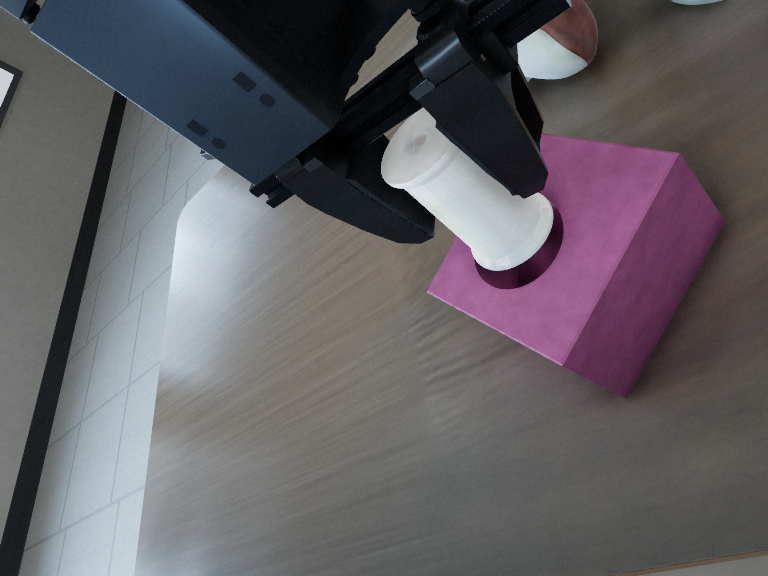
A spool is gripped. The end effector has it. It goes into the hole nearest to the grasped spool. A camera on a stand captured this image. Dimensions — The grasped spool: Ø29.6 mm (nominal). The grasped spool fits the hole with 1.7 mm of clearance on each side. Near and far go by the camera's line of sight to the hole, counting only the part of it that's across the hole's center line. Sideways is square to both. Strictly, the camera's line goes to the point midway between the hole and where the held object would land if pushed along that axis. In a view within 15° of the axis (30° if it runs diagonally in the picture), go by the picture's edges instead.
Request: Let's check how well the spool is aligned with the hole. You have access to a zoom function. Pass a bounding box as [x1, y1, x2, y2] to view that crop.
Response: [370, 130, 620, 380]
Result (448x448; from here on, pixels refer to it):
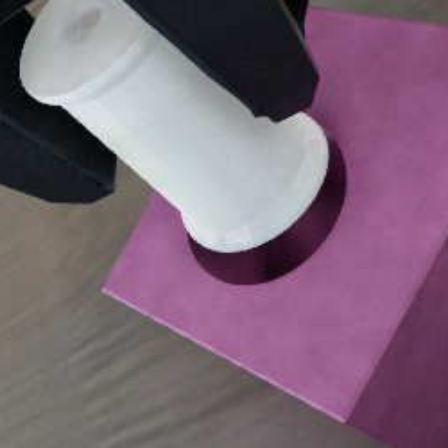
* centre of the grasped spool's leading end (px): (254, 181)
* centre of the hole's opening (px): (261, 200)
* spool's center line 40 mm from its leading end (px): (120, 49)
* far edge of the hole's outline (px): (209, 161)
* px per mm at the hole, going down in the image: 5.6
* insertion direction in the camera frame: [0.69, 0.33, 0.65]
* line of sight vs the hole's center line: 40°
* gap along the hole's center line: 2 mm
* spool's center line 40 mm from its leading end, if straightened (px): (116, 79)
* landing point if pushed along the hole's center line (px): (261, 187)
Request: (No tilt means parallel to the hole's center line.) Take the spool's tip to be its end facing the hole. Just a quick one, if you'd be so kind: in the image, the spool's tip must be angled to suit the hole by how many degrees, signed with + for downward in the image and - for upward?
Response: -6°
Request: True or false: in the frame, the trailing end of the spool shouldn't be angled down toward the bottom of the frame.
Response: False
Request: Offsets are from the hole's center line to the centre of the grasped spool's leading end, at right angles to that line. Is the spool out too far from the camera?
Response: Yes
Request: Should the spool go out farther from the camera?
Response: No
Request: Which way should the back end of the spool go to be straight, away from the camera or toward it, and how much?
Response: Toward the camera, 6 degrees.
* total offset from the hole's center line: 3 mm
